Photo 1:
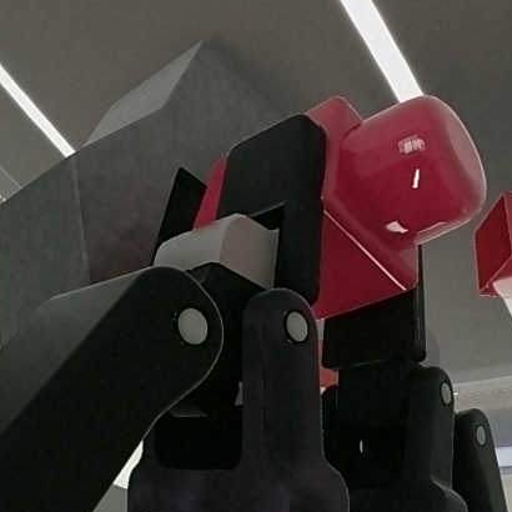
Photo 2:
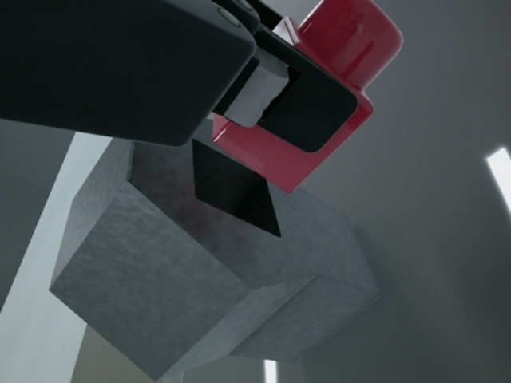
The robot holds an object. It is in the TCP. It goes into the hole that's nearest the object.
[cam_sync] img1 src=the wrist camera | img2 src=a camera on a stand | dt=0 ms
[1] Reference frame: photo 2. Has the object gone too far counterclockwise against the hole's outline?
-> No

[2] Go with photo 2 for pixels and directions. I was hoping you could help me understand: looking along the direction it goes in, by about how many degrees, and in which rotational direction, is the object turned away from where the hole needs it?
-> 7° clockwise

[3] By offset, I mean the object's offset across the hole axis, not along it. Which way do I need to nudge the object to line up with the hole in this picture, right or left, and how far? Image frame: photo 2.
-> Right, 5.2 mm

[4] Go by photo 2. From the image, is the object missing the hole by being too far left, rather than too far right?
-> Yes

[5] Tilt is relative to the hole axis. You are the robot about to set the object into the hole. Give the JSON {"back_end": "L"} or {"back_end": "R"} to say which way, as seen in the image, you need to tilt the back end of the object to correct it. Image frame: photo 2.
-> {"back_end": "L"}

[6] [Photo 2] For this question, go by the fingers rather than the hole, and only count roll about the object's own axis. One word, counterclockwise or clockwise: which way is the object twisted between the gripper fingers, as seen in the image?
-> clockwise
